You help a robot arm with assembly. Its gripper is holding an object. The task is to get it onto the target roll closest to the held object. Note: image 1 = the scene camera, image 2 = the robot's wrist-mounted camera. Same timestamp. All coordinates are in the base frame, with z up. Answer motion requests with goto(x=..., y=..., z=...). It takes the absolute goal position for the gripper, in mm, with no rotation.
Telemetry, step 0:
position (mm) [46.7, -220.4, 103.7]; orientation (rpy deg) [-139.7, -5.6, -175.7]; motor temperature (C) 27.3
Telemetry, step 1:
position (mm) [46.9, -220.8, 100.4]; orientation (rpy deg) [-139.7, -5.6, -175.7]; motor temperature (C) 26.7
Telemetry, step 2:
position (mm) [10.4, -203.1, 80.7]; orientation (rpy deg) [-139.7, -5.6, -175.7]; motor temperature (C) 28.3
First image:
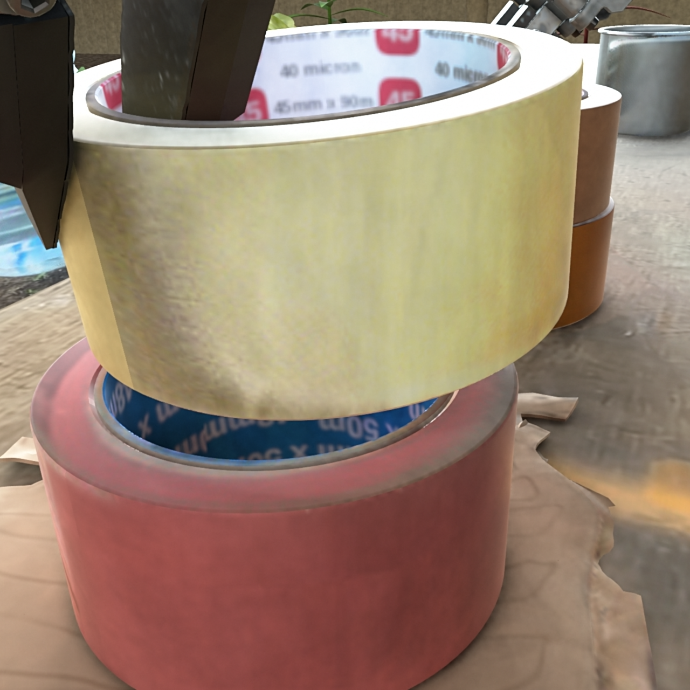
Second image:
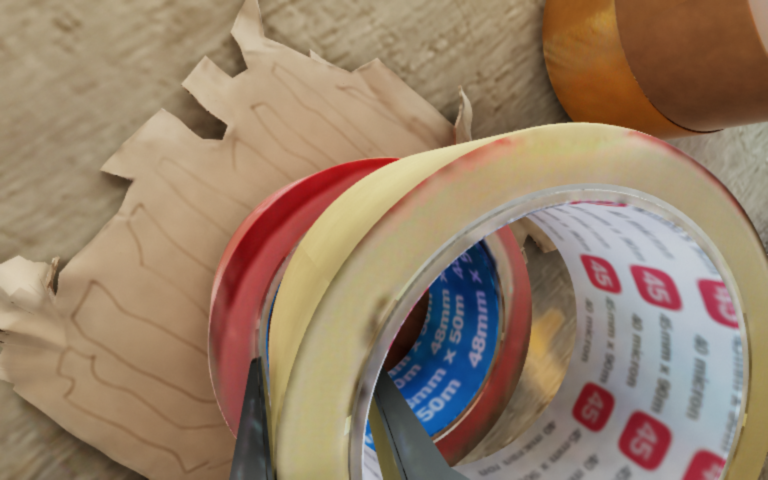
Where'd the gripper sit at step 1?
[46.9, -220.8, 100.4]

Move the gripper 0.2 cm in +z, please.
goto(x=10.4, y=-203.1, z=82.7)

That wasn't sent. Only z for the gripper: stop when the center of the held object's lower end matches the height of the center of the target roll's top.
goto(x=10.4, y=-203.1, z=65.5)
